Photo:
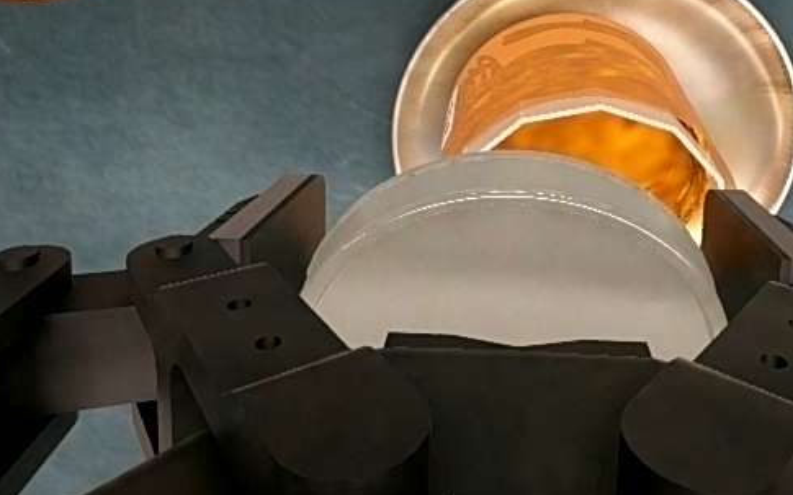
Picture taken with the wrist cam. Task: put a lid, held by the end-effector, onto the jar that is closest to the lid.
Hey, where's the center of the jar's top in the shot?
(584, 236)
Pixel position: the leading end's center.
(508, 329)
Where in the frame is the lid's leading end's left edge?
(305, 341)
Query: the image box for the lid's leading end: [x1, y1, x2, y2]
[302, 148, 715, 472]
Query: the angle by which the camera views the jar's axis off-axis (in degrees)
36.7
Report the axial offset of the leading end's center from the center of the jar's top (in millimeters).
41.0
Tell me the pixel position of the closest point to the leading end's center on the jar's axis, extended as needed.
(603, 356)
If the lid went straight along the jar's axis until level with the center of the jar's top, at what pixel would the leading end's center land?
(510, 213)
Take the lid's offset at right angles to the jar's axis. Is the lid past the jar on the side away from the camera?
No
